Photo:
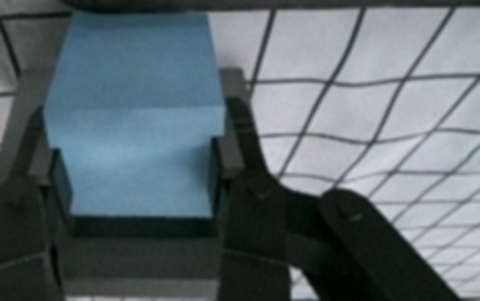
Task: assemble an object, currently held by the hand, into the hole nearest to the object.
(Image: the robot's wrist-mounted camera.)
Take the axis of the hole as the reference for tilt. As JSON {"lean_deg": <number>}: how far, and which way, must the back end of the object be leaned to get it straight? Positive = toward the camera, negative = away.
{"lean_deg": 8}

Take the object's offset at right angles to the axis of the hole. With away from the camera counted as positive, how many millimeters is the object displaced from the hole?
2.7 mm

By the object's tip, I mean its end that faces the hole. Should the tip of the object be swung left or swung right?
It should be swung left.

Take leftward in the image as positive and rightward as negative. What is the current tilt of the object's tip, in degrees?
-2°

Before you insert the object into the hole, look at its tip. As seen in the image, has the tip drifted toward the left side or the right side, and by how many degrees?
The right side, 2 degrees
